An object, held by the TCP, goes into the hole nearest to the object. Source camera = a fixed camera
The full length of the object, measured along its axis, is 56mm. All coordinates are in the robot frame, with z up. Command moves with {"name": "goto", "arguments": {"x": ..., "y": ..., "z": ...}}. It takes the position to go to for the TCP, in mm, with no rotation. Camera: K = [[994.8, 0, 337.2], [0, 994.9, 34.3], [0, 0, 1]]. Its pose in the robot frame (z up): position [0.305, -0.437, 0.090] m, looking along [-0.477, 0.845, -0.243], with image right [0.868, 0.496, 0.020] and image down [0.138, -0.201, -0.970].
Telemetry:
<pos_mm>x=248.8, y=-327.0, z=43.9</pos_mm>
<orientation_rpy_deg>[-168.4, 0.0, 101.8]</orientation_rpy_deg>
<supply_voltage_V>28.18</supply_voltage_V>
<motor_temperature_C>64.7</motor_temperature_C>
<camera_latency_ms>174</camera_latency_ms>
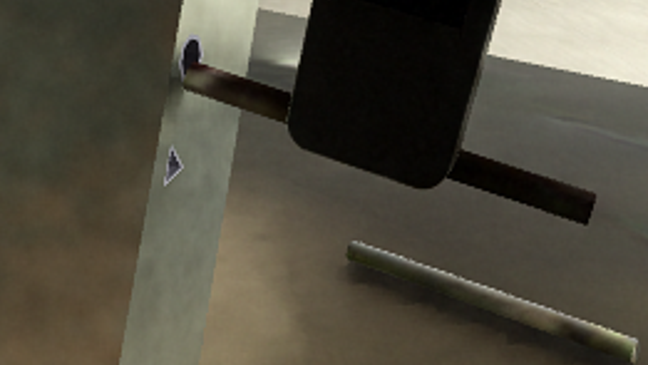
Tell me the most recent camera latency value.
174 ms
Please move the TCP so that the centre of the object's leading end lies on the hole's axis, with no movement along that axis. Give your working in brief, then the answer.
Now at x=248.8, y=-327.0, z=43.9
Move by x=-0.6, y=3.0, z=1.5
x: 248.8 - 0.6 = 248.2
y: -327.0 + 3.0 = -324.0
z: 43.9 + 1.5 = 45.4
Answer: {"name": "goto", "arguments": {"x": 248.2, "y": -324.0, "z": 45.4}}
